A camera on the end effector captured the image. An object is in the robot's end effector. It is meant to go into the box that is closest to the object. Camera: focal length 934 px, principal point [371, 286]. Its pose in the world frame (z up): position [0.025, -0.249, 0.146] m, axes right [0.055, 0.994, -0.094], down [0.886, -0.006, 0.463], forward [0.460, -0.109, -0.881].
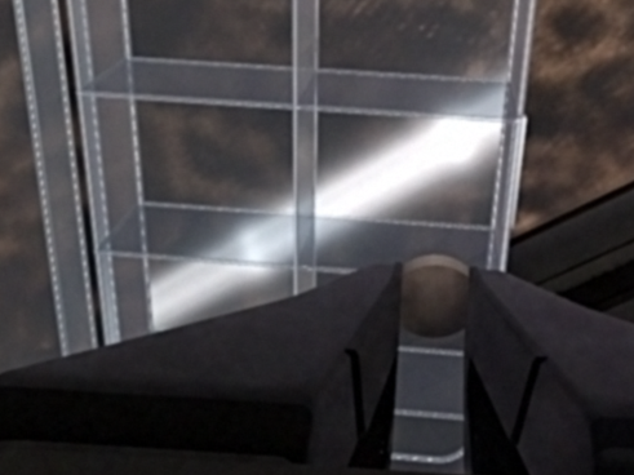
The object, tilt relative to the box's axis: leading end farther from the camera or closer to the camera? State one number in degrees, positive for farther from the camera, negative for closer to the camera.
-7
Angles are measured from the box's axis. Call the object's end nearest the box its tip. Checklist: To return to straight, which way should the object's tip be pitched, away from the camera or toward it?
The tip should be pitched 7° away from the camera.
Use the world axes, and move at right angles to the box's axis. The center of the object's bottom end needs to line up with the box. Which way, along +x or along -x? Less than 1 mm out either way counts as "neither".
-x
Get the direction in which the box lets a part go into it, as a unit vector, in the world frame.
[0.00, 0.00, -1.00]
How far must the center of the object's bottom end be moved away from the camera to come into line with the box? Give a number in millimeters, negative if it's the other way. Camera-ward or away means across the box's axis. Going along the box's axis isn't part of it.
-7.9
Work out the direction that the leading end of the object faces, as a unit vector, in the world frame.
[-0.12, -0.04, -0.99]
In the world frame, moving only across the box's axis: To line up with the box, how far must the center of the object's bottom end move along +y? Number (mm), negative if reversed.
-4.9
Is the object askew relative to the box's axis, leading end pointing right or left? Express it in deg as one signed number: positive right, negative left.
-4
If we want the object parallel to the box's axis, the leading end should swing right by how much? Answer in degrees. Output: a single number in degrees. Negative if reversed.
4
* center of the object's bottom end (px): [434, 287]
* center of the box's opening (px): [401, 197]
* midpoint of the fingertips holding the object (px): [434, 307]
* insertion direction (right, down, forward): [0.09, -0.46, 0.88]
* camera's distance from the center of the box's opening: 13.5 cm
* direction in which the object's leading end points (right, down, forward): [0.04, -0.57, 0.82]
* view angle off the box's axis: 23°
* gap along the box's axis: 11.2 mm
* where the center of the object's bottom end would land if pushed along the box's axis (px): [436, 251]
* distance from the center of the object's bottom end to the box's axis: 10.0 mm
